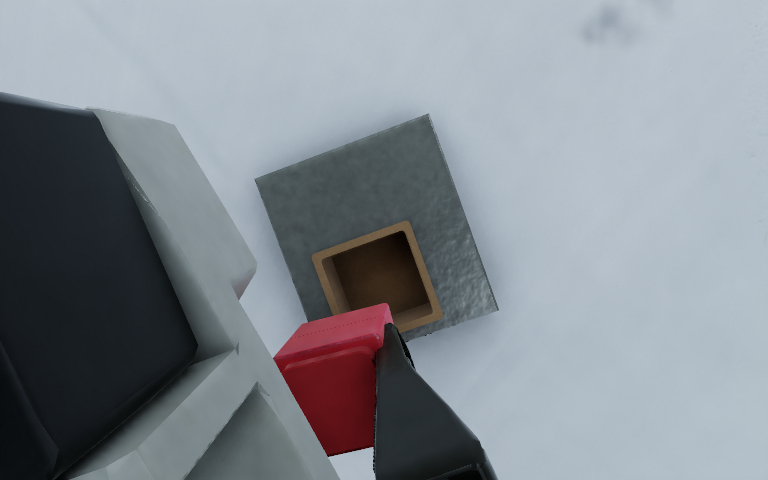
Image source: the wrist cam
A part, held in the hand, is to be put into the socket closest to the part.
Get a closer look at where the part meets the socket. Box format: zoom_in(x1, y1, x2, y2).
zoom_in(150, 100, 530, 480)
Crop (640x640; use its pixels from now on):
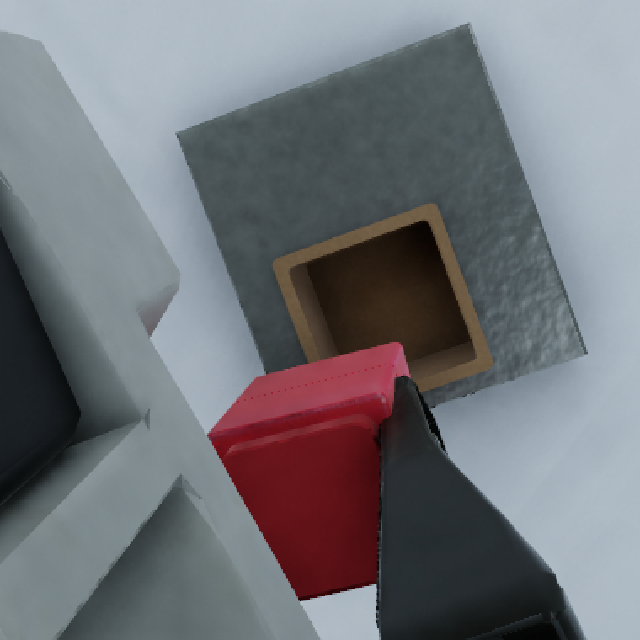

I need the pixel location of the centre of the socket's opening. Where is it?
(382, 313)

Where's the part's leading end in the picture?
(346, 432)

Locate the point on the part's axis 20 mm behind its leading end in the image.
(332, 468)

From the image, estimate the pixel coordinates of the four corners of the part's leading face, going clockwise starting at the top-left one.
(251, 377), (400, 340), (441, 487), (294, 522)

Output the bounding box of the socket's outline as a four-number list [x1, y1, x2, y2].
[287, 218, 478, 407]

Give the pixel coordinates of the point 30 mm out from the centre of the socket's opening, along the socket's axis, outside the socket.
(372, 337)

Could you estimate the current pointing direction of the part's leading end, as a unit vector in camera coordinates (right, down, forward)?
[0.08, -0.11, 0.99]

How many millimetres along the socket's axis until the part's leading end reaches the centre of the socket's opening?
Can't tell exactly when looking along the axis: roughly 14 to 37 mm. A look from the side would settle it.

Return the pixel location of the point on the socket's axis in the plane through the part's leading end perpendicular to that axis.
(372, 337)

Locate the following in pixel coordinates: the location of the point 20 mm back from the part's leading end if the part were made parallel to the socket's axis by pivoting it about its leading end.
(334, 464)

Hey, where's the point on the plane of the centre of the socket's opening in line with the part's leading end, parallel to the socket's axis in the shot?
(359, 395)

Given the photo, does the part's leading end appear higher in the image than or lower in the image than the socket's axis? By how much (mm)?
19.6 mm lower

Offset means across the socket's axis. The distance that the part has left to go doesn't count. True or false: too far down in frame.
True

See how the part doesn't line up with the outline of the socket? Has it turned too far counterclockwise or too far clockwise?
clockwise

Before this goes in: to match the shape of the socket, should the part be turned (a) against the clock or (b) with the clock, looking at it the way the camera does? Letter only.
a

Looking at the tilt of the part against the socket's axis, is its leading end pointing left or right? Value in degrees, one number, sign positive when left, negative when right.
-1

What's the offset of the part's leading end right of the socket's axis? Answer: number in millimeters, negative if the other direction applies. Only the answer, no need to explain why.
-5.4

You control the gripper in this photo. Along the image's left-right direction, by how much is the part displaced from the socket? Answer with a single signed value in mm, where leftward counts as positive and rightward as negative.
+5.4 mm

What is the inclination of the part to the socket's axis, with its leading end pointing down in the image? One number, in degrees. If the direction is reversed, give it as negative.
-2
